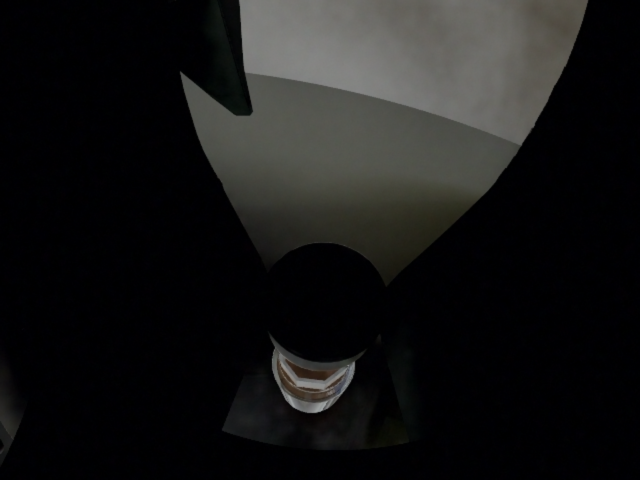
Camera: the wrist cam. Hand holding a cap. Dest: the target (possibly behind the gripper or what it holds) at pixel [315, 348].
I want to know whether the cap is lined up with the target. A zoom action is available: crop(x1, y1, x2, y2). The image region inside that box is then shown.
crop(220, 270, 390, 440)
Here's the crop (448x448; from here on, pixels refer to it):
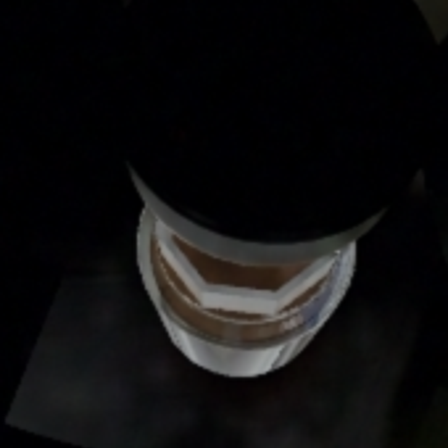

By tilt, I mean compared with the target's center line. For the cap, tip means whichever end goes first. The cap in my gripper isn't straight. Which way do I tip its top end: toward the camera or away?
Away from the camera.

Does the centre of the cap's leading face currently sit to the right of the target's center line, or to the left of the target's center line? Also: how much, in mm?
Right, 0.5 mm

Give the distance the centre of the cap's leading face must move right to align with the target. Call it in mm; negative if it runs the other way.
-0.5

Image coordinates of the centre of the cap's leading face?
[268, 122]

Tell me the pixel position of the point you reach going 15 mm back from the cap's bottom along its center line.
[275, 83]

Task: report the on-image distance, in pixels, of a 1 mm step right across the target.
6.3

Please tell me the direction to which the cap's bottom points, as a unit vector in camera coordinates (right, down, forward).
[-0.05, 0.50, 0.86]

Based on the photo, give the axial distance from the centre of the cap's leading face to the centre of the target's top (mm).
33.0 mm

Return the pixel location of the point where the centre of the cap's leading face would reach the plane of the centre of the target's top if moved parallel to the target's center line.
[256, 195]

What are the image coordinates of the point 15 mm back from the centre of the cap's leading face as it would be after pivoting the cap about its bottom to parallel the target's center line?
[276, 73]
